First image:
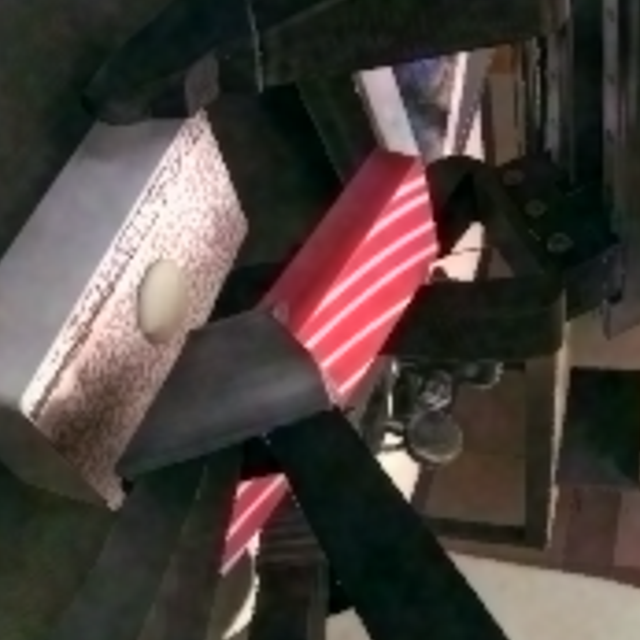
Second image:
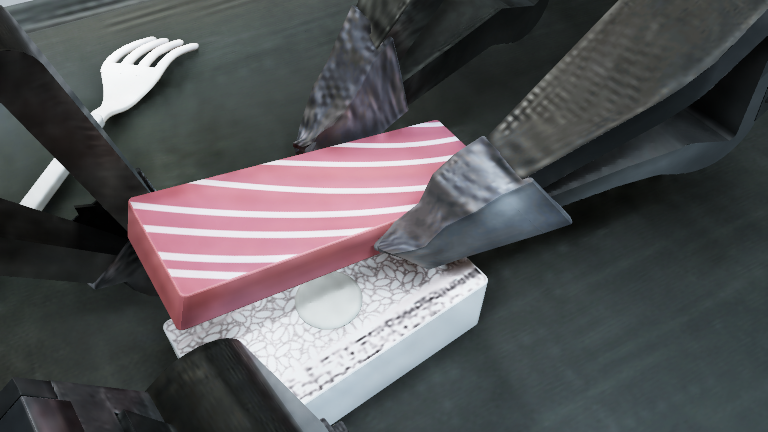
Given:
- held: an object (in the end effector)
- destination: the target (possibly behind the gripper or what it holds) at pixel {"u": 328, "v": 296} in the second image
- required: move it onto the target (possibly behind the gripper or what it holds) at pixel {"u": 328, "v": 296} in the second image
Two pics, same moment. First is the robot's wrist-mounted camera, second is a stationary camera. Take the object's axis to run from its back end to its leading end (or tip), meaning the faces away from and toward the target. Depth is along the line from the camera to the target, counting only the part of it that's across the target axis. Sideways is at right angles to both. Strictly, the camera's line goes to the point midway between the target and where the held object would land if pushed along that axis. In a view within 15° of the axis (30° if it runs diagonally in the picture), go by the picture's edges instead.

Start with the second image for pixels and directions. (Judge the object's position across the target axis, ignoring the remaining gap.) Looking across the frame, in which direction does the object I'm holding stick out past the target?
To the right.
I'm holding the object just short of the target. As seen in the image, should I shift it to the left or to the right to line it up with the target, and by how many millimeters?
To the left, 0.9 mm
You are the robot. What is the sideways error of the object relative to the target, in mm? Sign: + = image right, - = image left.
+0.9 mm
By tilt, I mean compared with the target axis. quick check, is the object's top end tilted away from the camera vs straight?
yes
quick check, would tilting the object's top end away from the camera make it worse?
yes
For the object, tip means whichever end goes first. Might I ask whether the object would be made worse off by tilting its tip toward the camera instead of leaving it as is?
Yes
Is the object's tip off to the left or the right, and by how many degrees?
The left, 13°
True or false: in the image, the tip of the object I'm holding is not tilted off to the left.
False
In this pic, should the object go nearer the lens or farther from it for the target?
Nearer
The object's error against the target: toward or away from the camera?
Away
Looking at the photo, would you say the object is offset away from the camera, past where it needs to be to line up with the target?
Yes
